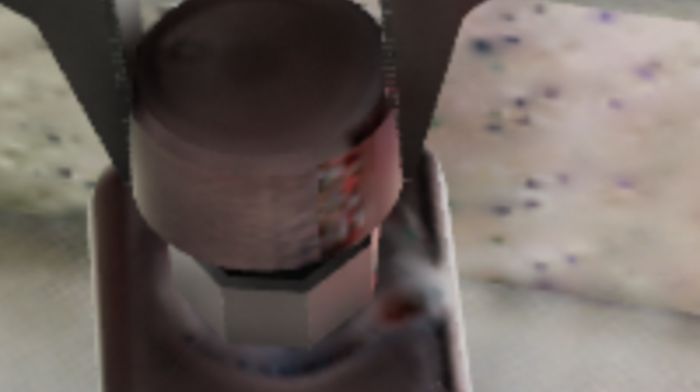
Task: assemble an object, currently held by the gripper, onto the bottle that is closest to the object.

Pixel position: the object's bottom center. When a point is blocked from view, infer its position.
(268, 174)
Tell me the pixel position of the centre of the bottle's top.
(273, 201)
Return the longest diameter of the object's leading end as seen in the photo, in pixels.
271 px
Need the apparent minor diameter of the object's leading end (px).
194 px
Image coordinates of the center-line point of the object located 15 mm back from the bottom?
(259, 66)
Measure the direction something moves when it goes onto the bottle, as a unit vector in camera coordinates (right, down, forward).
[0.04, 0.55, 0.83]
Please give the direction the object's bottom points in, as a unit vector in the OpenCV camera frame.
[0.05, 0.73, 0.68]
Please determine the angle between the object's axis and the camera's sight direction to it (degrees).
44.7°
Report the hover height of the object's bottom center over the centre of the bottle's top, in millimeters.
9 mm
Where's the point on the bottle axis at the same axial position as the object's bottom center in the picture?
(270, 155)
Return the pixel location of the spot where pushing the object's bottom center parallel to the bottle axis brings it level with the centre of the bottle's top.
(271, 220)
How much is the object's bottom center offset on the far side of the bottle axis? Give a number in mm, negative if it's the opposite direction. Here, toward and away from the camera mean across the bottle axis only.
-2
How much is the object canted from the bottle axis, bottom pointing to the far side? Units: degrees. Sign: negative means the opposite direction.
-13.8
